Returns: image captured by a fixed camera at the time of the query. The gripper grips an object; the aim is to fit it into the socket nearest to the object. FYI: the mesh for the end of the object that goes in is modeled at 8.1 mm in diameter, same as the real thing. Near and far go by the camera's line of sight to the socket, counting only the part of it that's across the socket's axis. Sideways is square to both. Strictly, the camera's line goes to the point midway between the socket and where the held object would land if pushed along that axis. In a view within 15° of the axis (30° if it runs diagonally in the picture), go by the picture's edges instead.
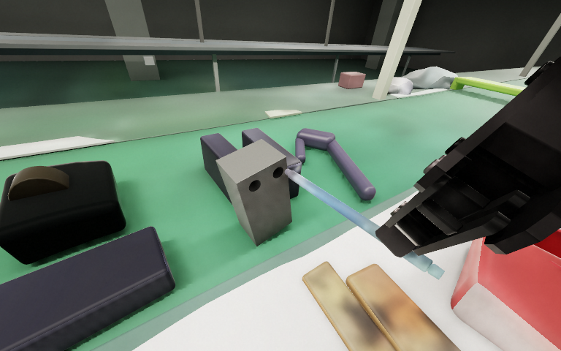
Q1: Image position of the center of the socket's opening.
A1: (278, 172)
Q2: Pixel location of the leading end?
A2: (286, 171)
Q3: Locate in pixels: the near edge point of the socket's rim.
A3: (274, 170)
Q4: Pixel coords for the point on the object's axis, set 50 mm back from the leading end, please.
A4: (325, 197)
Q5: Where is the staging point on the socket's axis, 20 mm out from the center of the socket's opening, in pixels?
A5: (291, 183)
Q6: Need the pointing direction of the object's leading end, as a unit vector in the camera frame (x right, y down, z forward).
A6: [-0.59, -0.42, 0.69]
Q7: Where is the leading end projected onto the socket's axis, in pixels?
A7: (280, 174)
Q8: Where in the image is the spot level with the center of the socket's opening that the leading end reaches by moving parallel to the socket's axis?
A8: (284, 169)
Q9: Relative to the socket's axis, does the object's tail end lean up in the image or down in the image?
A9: up
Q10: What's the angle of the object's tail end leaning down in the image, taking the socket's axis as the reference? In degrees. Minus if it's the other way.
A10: -3
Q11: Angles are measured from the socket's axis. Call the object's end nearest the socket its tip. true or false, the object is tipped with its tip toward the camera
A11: false
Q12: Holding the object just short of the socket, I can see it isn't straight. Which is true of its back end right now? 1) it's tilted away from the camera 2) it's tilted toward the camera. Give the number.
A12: 2
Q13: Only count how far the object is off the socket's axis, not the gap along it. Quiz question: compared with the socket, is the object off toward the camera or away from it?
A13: Away from it
